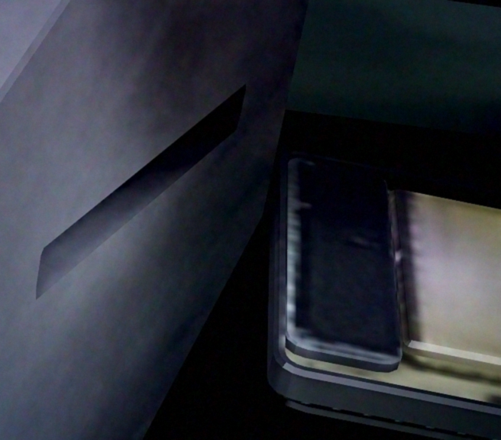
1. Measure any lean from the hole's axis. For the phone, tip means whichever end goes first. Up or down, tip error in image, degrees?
Down 11°
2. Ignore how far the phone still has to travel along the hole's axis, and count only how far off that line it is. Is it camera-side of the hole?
No.
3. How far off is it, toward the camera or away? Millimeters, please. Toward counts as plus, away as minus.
-5.4 mm
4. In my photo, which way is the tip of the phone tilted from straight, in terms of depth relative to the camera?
Toward the camera
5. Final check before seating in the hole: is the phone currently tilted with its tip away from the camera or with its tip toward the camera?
It is tilted with its tip 22° toward the camera.
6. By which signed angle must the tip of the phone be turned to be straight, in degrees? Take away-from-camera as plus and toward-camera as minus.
+22°
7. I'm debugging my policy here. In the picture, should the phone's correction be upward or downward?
Upward
